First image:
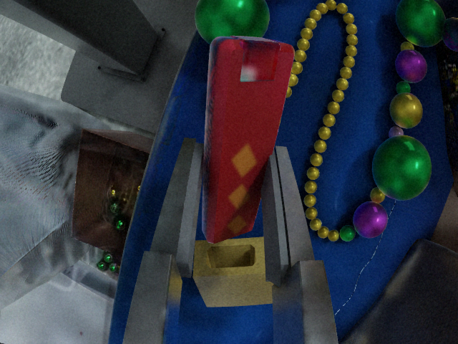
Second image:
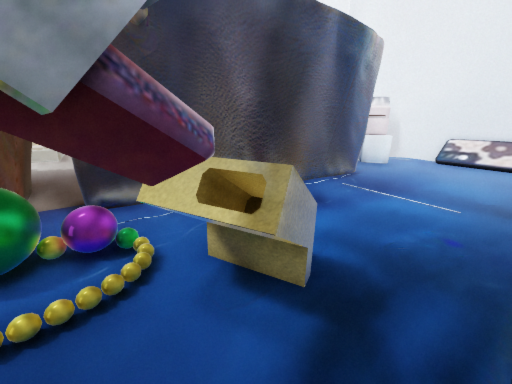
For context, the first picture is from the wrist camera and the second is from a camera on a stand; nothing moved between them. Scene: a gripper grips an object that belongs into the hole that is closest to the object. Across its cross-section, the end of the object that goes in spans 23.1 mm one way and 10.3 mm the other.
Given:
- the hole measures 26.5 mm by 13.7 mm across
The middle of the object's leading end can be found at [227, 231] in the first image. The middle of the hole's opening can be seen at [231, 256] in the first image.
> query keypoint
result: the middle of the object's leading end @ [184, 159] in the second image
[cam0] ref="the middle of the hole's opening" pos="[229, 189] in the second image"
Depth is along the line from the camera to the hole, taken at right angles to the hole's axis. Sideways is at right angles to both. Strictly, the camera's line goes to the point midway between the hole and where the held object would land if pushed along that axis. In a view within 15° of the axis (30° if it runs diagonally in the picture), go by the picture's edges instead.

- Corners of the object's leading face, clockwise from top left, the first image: [201, 230], [244, 217], [253, 231], [209, 246]
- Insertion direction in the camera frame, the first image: [0.07, 0.77, 0.63]
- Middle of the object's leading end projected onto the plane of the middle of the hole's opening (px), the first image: [230, 257]
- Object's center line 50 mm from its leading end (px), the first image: [242, 135]
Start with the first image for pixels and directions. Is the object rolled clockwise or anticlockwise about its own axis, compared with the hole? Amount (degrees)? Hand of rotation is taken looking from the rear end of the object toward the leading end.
Anticlockwise, 25°
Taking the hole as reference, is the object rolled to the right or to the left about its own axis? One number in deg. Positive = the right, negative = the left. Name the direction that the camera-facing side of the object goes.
25
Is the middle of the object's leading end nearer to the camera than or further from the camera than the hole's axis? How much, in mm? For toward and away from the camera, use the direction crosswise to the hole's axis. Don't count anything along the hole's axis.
Nearer, 0.6 mm
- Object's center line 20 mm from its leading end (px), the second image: [102, 114]
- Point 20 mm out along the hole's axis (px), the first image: [228, 234]
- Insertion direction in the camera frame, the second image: [0.39, 0.28, 0.88]
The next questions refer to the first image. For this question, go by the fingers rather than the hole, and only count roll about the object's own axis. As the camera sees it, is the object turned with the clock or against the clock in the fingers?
against
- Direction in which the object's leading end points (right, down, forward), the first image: [-0.10, 0.77, 0.63]
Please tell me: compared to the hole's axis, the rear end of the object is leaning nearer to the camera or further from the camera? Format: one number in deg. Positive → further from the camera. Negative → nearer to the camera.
-1
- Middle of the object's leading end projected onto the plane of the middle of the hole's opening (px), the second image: [229, 187]
